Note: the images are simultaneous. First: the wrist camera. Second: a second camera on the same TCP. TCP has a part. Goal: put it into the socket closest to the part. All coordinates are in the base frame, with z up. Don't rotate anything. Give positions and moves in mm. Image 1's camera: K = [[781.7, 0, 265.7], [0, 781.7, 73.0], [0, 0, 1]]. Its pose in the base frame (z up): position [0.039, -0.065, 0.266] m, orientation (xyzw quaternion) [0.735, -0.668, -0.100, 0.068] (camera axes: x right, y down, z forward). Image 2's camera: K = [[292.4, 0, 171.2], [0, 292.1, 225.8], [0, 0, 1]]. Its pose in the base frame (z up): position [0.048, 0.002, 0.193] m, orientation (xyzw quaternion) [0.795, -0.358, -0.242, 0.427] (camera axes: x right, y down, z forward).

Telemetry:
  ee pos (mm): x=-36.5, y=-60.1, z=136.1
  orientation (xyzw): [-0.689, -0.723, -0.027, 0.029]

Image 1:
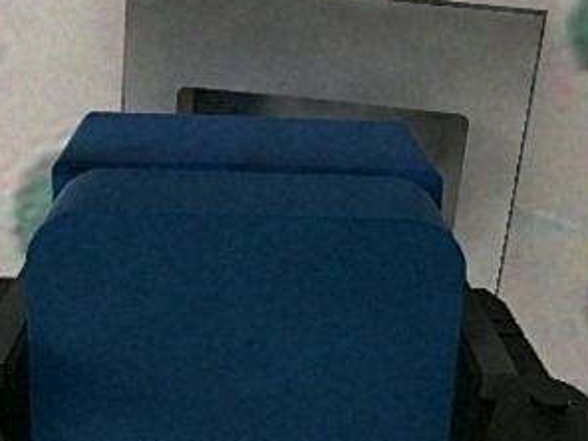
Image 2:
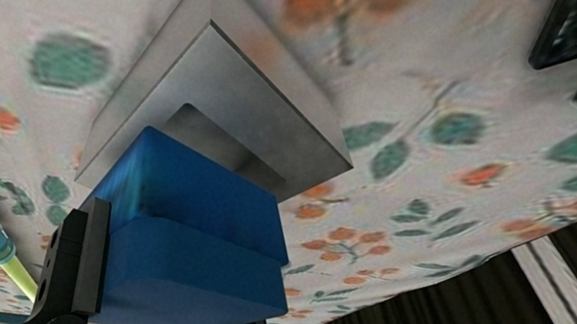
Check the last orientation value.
[-0.689, -0.723, -0.027, 0.029]

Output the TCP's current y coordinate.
-60.1 mm

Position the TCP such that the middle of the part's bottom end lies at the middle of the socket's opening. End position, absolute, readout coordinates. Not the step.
x=-38.6, y=-74.0, z=114.8
